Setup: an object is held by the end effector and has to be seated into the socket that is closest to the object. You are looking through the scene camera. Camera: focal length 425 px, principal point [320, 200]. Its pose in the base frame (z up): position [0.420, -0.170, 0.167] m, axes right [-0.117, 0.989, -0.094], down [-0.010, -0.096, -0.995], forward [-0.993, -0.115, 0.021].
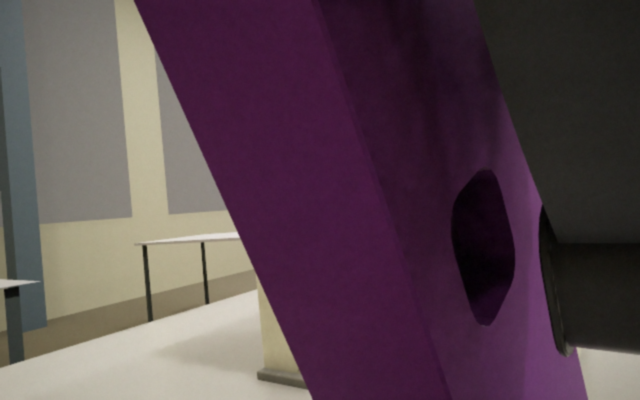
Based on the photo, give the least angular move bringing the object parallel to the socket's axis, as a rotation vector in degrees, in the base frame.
[1, -1, -4]
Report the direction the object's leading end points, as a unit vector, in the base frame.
[-0.52, -0.85, 0.02]
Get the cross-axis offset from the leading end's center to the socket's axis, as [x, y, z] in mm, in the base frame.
[-2.4, 1.7, 2.7]
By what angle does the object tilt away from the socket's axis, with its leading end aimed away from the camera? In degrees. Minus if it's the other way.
-4
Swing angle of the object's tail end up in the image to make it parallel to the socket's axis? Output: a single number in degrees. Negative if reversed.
0
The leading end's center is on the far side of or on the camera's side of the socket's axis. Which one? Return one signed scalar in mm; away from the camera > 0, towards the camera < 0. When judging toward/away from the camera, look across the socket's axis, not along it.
-3
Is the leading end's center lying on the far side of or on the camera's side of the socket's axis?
camera's side
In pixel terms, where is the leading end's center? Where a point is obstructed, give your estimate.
[552, 260]
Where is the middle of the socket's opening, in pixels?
[487, 243]
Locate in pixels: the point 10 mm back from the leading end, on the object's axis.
[622, 261]
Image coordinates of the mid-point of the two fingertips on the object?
[632, 275]
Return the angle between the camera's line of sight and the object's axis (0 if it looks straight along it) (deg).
80°
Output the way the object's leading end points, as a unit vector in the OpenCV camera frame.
[-0.78, 0.07, 0.62]
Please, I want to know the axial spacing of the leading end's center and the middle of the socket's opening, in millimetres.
12 mm
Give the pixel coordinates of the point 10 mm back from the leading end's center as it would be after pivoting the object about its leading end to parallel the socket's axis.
[621, 260]
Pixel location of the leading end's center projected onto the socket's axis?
[555, 242]
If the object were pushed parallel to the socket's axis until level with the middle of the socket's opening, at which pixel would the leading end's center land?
[482, 259]
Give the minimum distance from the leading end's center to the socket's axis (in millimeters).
4 mm
